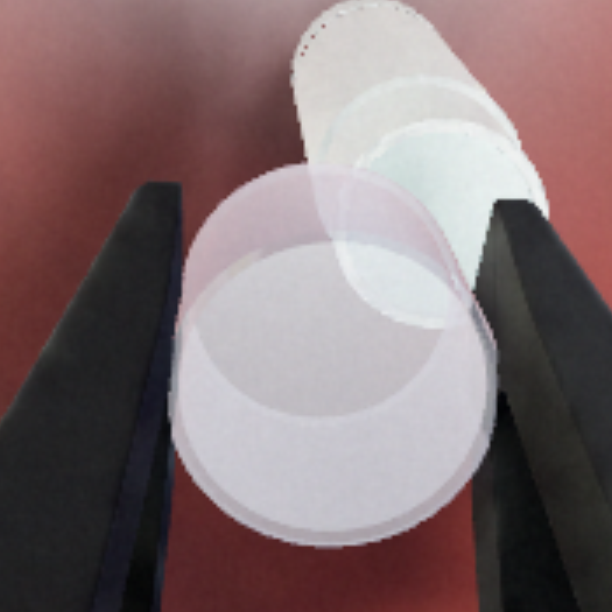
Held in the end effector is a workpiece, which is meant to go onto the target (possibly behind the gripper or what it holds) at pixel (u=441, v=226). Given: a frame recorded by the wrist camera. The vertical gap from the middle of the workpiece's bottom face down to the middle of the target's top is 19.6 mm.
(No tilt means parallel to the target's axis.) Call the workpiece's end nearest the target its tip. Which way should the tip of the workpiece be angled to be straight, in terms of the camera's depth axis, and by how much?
Toward the camera, 1.8°
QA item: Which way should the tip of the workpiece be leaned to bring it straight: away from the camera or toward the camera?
The tip should be leaned 1.8° toward the camera.
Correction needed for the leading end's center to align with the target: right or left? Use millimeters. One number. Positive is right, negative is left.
13
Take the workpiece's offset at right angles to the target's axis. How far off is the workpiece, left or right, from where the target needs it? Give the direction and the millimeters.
13 mm left
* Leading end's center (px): (321, 298)
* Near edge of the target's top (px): (410, 124)
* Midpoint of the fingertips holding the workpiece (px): (333, 239)
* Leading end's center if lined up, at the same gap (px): (470, 286)
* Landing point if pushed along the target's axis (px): (310, 236)
